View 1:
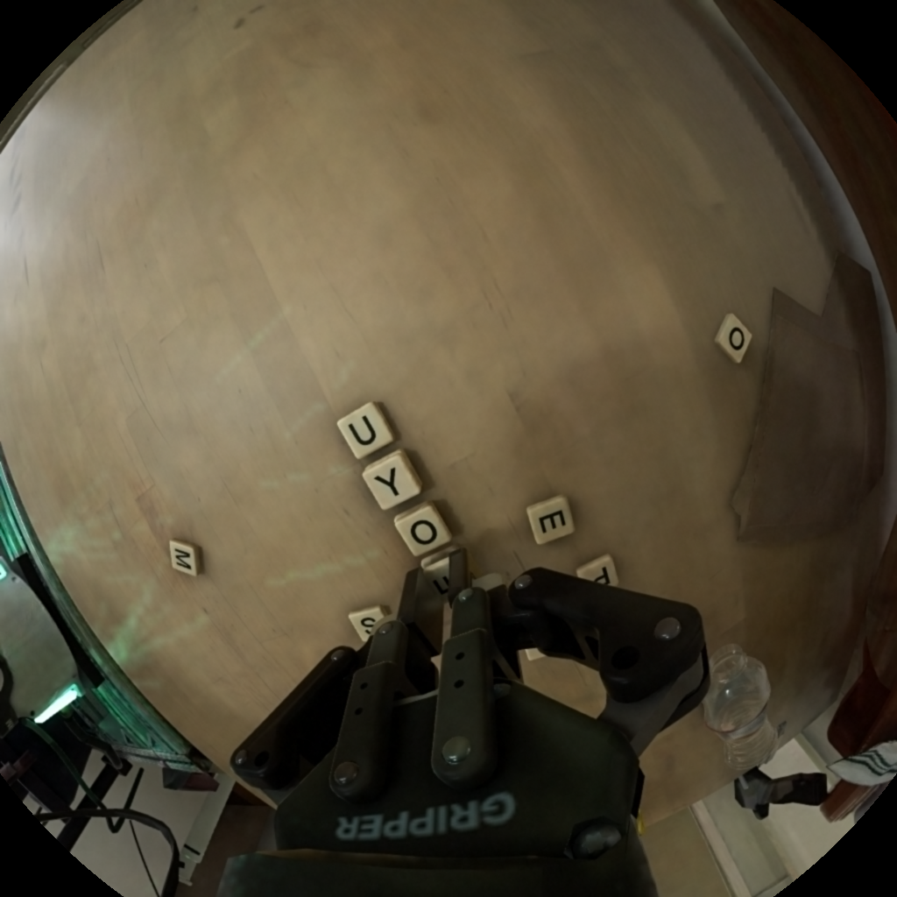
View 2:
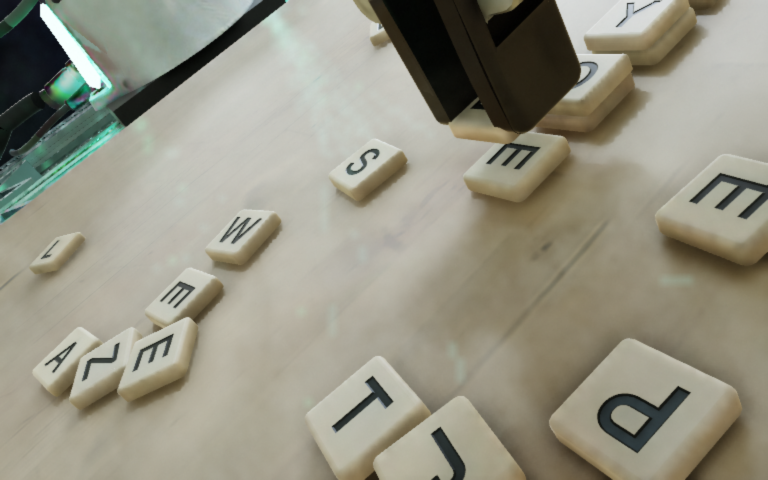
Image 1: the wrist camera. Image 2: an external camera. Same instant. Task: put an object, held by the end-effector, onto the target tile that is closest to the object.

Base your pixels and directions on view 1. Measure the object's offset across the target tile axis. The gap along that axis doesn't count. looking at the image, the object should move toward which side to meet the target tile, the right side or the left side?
the left side

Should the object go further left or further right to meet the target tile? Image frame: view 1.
left

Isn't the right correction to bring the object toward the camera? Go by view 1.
No

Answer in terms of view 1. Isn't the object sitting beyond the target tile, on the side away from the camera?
No
